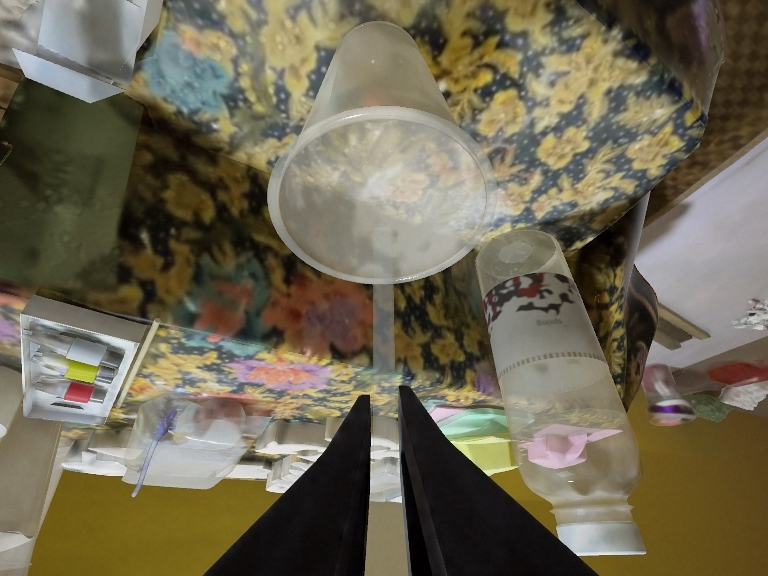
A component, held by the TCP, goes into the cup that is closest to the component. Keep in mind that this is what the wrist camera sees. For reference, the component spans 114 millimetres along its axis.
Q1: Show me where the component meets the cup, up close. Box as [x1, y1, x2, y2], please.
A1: [200, 0, 580, 380]
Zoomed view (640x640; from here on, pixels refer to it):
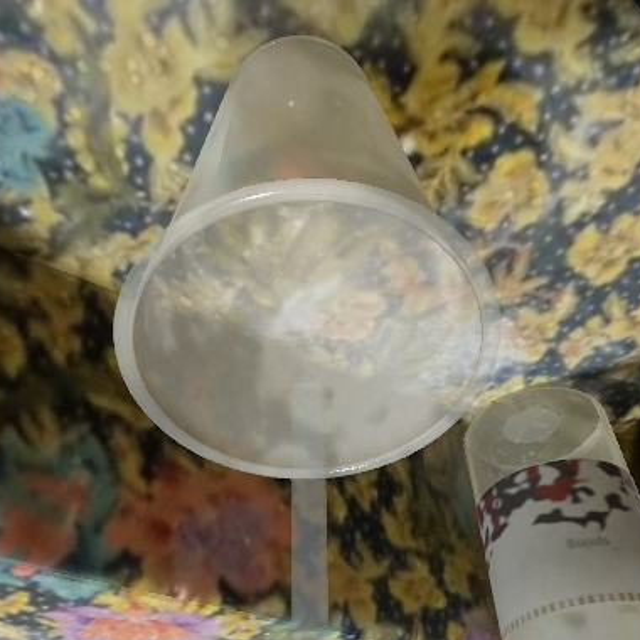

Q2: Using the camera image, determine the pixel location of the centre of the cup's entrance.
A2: [308, 367]

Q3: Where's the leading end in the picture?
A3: [307, 382]

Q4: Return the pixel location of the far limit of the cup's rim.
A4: [312, 472]

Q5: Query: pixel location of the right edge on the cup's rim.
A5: [480, 360]

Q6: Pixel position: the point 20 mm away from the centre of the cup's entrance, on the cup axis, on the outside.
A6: [310, 435]

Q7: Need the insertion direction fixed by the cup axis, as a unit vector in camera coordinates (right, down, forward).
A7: [-0.03, -0.80, 0.60]

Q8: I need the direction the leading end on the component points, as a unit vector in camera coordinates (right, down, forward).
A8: [-0.01, -0.92, 0.38]

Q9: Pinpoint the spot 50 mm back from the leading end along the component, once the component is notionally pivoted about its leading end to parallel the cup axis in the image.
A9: [315, 584]

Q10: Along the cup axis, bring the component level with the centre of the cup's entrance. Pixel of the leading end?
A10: [307, 377]

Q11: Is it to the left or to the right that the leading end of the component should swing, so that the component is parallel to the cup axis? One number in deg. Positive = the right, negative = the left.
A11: -1

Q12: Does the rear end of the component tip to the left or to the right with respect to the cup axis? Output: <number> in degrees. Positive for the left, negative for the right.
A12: 1

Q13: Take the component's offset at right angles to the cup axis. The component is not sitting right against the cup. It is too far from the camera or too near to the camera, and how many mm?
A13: Too far from the camera, by 3 mm.

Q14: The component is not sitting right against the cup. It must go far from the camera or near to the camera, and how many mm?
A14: Near to the camera, by 3 mm.

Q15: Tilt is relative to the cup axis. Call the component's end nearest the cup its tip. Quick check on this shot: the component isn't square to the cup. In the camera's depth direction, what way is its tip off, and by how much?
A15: Toward the camera, 14°

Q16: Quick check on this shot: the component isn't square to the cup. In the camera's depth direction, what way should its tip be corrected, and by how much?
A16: Away from the camera, 14°

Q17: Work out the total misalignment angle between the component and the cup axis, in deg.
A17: 14°
